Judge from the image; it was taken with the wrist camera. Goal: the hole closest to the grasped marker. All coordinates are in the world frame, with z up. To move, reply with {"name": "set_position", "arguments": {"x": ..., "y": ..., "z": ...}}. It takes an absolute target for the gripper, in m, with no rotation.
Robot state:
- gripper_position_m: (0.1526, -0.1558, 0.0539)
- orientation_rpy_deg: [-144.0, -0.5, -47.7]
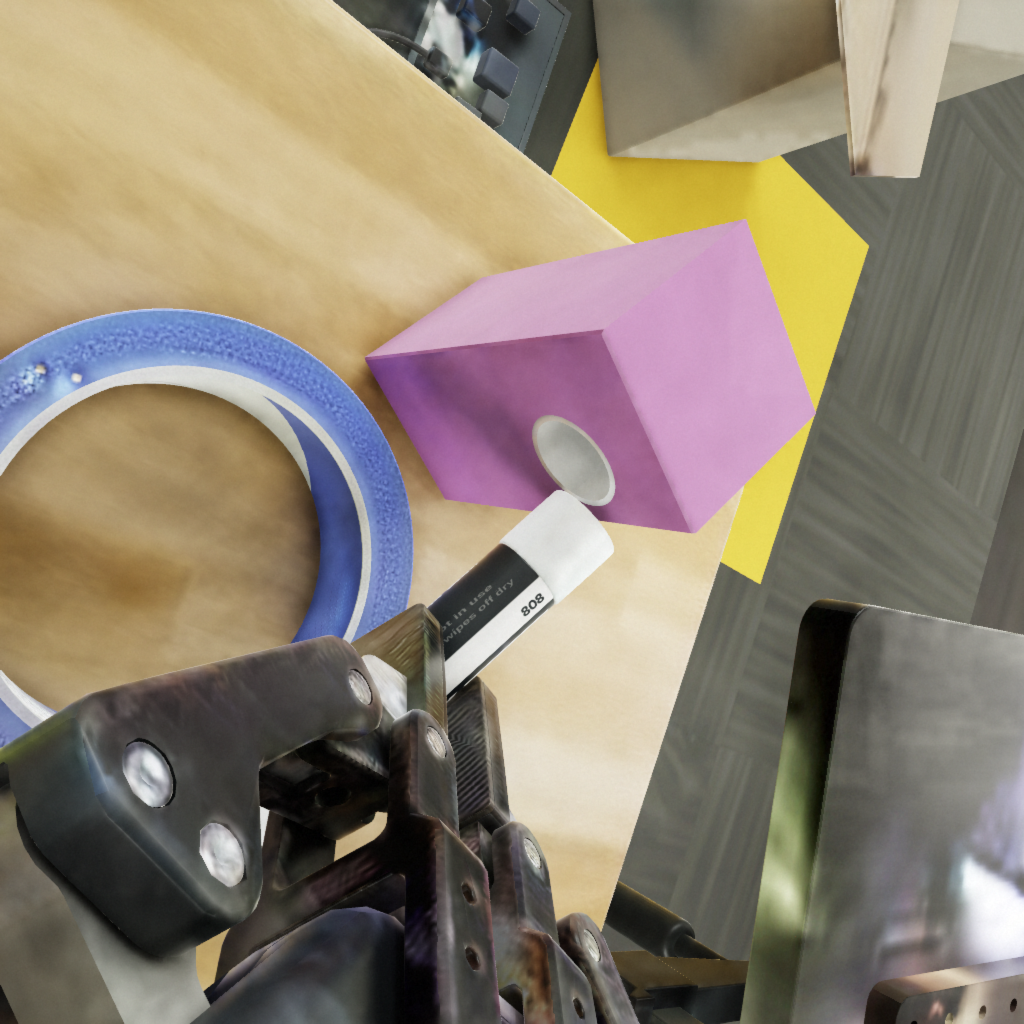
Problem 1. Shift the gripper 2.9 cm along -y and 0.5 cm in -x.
{"name": "set_position", "arguments": {"x": 0.1476, "y": -0.1848, "z": 0.0539}}
